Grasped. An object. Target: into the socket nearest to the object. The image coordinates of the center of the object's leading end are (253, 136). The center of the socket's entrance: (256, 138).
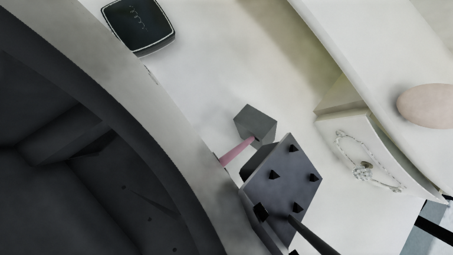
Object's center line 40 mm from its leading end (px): (225, 159)
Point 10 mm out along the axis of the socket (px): (250, 145)
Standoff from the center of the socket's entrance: 1 mm
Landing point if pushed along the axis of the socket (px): (254, 136)

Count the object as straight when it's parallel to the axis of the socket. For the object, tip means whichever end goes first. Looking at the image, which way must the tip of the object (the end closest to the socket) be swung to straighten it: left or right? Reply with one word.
left

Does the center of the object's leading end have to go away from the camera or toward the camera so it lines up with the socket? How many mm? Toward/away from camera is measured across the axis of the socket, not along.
Unclear from this view: somewhere between 1 mm away and 20 mm away. A closer look or another angle would help.

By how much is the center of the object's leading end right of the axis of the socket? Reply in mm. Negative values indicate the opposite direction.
-4
